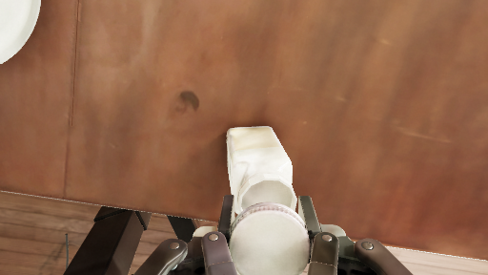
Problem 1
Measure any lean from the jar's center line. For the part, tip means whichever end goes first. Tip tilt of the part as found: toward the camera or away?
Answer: As found, the tip is tilted 14.7° away from the camera.
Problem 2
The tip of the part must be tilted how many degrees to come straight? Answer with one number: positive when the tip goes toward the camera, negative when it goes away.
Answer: +14.7°
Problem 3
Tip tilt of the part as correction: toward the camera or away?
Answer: As correction, the tip should be tilted 14.7° toward the camera.
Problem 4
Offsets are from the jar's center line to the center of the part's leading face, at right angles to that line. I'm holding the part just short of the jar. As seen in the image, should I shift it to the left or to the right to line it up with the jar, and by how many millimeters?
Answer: To the right, 5.8 mm
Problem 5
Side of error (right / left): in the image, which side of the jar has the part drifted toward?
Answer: Left
